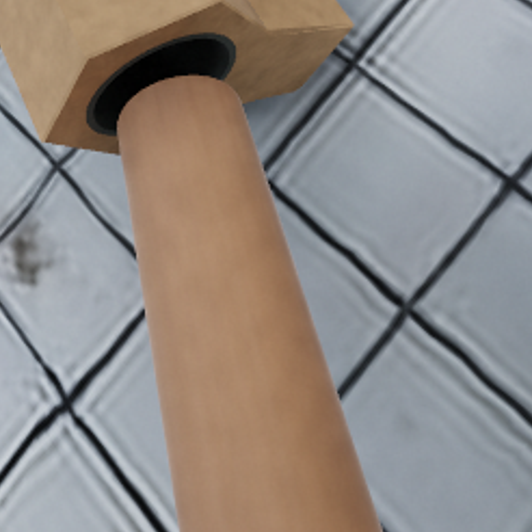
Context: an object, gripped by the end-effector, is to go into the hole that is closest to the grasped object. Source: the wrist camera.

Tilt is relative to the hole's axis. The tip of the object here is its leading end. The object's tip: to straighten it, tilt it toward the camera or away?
Toward, by 16.9°.

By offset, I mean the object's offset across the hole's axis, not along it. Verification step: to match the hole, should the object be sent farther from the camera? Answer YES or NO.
NO

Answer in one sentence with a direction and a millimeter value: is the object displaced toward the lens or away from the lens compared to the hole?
It is displaced 2.1 mm away from the lens.

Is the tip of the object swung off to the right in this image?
Yes.

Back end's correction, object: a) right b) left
a

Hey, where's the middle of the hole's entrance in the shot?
(163, 87)

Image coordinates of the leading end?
(179, 117)

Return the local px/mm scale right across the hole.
4.8

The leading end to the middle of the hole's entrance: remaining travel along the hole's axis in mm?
6.9 mm

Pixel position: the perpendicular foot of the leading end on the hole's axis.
(178, 113)

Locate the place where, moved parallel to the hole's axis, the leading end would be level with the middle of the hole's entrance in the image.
(165, 91)
